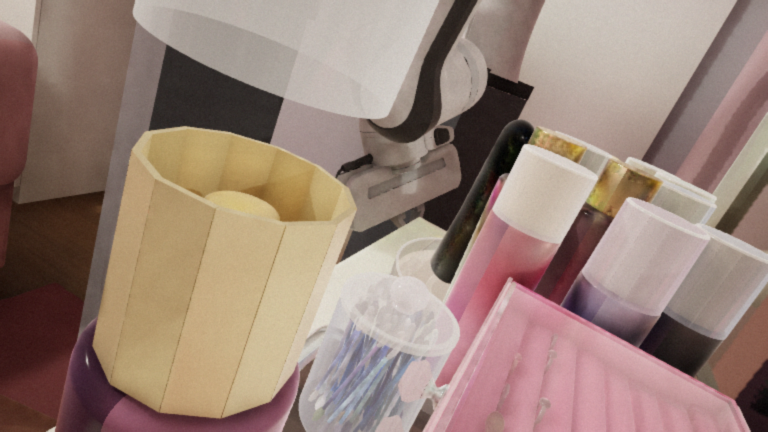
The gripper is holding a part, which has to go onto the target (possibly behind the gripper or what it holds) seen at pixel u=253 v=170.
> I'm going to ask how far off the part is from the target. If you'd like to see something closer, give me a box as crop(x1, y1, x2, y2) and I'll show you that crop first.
crop(20, 0, 450, 430)
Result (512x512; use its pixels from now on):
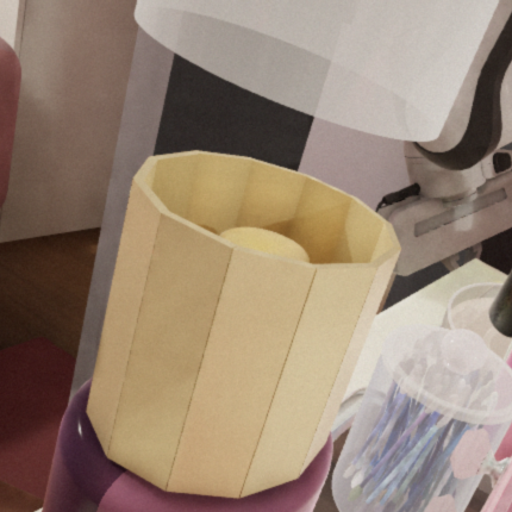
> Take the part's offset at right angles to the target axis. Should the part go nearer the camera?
Yes
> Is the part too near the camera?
No
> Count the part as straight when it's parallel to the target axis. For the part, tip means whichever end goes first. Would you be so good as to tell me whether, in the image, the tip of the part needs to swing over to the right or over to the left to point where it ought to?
It needs to swing 3° over to the right.
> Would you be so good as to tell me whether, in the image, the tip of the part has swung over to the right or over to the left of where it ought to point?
It has swung 3° over to the left.
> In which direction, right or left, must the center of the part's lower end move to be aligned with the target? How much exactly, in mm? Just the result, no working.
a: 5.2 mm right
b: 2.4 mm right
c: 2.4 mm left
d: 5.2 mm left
b
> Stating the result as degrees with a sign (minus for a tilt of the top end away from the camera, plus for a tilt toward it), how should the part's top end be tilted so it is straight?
-2°
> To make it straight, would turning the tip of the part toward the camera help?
Yes
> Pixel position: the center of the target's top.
(278, 203)
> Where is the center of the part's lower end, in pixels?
(300, 74)
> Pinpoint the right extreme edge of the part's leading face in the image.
(436, 130)
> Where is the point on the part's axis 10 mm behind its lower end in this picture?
(321, 12)
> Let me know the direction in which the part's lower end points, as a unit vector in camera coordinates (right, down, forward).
[-0.41, 0.84, 0.36]
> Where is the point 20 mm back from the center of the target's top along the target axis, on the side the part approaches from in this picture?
(313, 86)
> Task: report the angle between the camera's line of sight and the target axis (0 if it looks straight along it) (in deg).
70
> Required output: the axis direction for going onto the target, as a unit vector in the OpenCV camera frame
[-0.36, 0.87, 0.34]
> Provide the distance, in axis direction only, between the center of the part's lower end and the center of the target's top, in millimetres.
20.3
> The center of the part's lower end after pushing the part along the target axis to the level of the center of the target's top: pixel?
(267, 188)
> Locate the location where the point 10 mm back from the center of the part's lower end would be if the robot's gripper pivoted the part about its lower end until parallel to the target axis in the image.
(318, 11)
